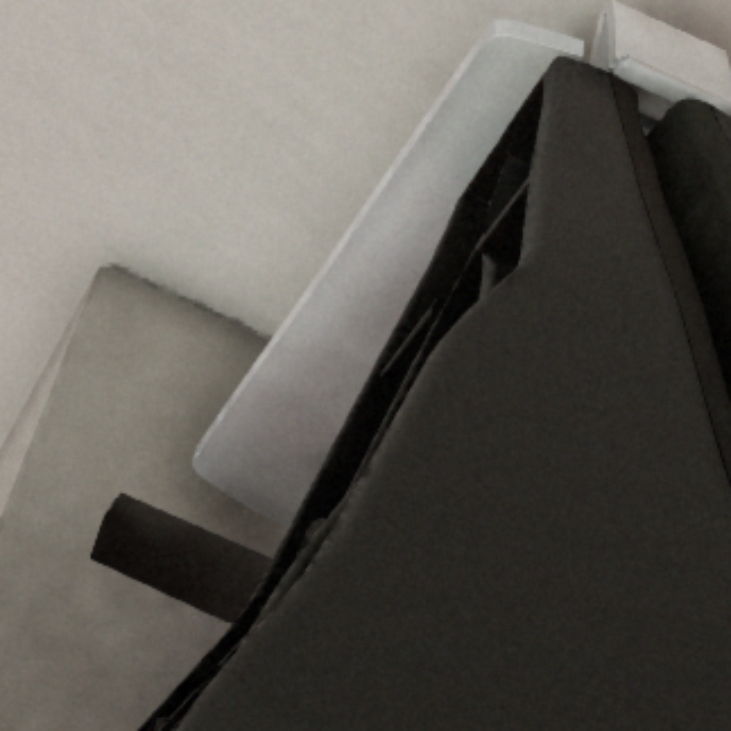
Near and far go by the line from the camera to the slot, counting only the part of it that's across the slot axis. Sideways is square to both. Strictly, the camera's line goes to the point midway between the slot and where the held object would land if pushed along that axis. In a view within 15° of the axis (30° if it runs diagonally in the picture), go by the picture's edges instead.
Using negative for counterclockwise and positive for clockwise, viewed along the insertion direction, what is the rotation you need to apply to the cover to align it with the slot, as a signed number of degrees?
+2°

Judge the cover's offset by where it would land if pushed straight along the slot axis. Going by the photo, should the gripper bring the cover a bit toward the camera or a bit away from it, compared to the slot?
A bit toward the camera, 8.2 mm.

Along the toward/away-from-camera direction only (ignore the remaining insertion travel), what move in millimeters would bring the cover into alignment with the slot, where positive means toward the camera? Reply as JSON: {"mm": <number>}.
{"mm": 8.2}

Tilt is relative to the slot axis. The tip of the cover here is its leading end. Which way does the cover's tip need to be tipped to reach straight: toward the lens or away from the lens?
Toward the lens, by 3°.

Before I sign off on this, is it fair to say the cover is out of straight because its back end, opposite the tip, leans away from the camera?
No
